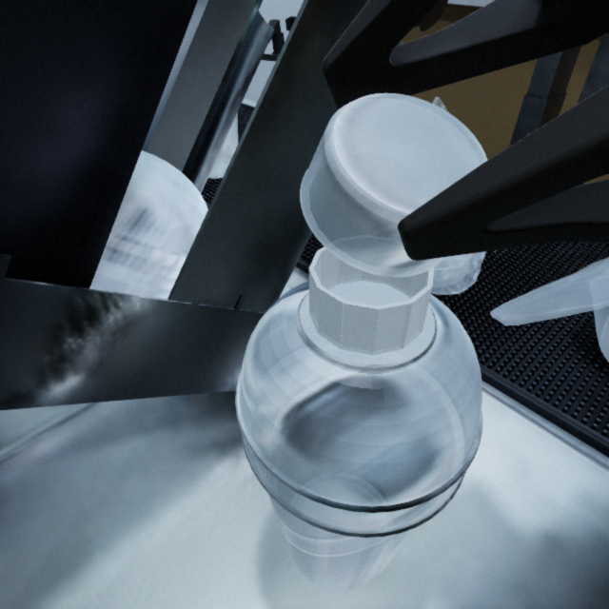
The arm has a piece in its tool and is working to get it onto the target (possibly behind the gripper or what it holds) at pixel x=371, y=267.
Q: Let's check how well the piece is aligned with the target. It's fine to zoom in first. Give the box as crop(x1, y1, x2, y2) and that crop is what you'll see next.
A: crop(240, 80, 510, 350)
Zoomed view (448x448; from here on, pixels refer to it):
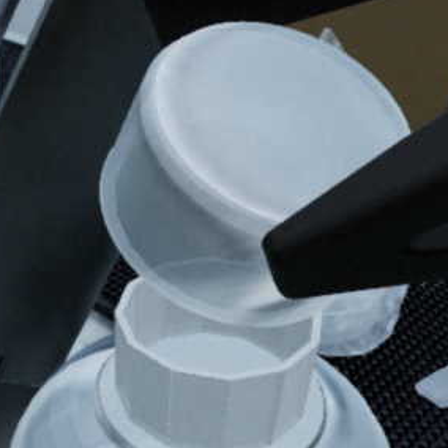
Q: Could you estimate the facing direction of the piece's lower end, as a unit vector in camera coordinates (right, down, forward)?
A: [-0.19, 0.45, 0.87]
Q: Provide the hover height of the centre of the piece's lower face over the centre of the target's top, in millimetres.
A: 20.0 mm
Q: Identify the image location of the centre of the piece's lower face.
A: (231, 210)
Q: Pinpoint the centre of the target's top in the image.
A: (218, 311)
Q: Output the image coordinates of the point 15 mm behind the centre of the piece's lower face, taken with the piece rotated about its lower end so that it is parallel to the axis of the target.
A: (241, 115)
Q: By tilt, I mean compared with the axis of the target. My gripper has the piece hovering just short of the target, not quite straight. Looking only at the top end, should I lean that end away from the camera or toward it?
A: Away from the camera.
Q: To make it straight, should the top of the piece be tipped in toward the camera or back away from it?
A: It should be tipped 20 degrees back away from the camera.
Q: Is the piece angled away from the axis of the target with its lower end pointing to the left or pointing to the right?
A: Left
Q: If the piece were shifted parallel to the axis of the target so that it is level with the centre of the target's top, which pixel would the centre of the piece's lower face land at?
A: (220, 312)
